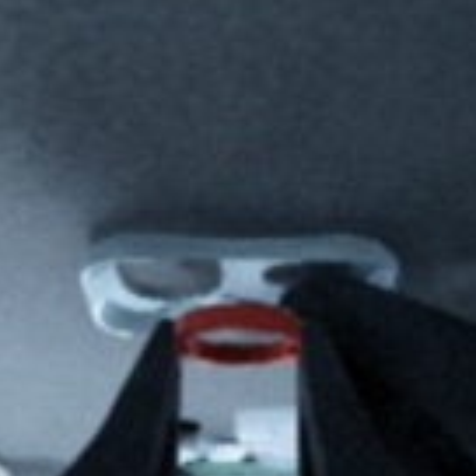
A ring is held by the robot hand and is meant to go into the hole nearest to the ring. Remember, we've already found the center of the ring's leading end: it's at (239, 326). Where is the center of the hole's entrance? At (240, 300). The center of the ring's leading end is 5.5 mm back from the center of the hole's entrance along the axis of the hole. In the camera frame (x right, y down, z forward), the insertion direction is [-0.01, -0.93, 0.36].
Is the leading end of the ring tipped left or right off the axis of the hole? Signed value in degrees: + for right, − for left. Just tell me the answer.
+1

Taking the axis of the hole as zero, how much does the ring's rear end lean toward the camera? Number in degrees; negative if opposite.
-6

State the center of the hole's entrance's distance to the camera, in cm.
15.5 cm

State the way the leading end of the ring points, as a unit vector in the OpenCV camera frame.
[0.00, -0.96, 0.26]

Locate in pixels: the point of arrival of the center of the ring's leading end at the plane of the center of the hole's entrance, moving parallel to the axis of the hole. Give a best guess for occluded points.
(239, 296)

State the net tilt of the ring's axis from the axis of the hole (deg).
6°
